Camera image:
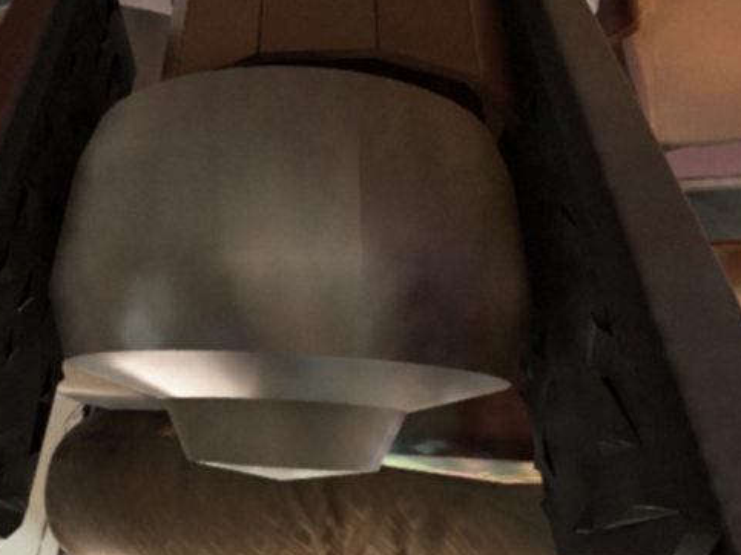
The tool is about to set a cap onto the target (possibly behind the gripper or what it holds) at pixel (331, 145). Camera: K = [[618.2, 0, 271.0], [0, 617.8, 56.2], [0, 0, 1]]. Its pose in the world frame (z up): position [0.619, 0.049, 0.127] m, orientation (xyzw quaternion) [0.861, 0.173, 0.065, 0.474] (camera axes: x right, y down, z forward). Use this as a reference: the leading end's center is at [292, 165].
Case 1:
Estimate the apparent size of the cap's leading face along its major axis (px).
407 px

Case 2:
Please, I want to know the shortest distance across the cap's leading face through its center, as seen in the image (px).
160 px

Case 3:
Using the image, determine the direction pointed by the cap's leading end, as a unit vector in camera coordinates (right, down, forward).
[0.05, -0.85, 0.53]

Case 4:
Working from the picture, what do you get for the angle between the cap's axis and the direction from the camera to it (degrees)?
68°

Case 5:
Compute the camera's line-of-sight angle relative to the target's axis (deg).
65°

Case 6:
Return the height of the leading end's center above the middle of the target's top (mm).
1.7 mm

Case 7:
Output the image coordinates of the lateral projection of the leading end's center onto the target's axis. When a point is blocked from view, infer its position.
[331, 160]

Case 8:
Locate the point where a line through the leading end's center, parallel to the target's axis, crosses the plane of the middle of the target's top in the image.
[292, 150]

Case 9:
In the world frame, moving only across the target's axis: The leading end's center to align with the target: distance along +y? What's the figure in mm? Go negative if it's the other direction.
3.0

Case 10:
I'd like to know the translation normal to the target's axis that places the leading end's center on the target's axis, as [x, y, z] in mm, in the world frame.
[3.1, 3.0, 0.0]

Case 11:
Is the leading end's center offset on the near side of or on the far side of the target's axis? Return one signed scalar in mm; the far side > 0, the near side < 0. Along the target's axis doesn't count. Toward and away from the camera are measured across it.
1.5

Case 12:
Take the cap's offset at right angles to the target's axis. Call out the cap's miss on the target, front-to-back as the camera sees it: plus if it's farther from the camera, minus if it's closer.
+1.5 mm

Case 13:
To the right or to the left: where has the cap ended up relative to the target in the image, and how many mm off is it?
To the left, 4.0 mm

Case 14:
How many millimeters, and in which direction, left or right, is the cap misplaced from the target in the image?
4.0 mm, left

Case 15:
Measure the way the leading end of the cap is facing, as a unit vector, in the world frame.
[-0.01, 0.02, -1.00]

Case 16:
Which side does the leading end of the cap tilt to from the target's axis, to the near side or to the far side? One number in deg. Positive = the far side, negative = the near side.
-1

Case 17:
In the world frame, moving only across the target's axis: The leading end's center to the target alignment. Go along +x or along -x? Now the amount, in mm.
+x, 3.1 mm
